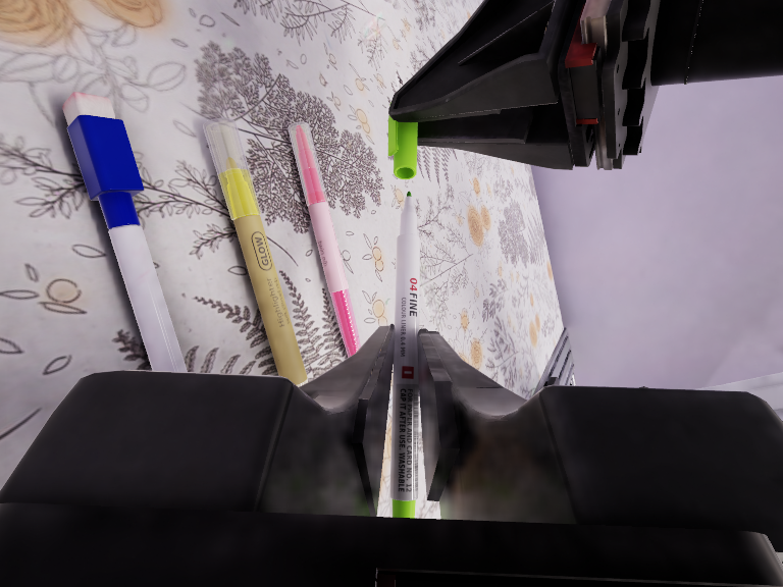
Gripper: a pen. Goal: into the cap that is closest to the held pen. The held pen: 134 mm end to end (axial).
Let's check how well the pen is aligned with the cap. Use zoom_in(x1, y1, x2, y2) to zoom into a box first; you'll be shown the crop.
zoom_in(340, 120, 480, 260)
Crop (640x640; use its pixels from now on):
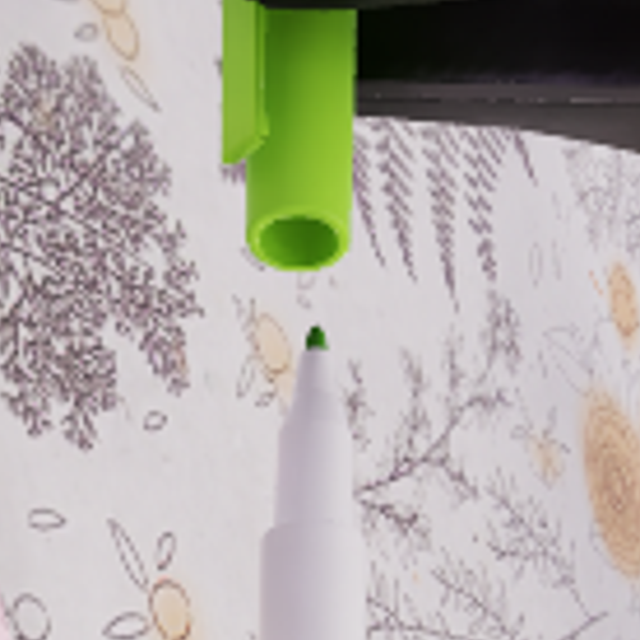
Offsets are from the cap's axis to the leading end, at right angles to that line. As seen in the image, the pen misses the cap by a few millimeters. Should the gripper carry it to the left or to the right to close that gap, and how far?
To the left, 2.1 mm
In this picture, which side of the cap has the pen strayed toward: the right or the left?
It has strayed toward the right.
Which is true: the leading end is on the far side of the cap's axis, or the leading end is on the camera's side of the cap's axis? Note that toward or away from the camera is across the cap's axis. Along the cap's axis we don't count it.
camera's side
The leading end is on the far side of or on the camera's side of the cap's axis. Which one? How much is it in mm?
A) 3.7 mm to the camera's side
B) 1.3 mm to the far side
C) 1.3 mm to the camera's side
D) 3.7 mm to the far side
A
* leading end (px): (316, 325)
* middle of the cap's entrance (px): (297, 241)
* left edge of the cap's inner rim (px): (257, 241)
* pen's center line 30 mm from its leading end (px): (311, 603)
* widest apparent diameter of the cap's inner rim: 80 px
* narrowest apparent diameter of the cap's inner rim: 48 px
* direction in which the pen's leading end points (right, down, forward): [0.03, -0.96, 0.28]
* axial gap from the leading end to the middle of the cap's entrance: 12.2 mm
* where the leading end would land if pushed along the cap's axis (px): (318, 220)
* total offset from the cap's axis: 4.3 mm
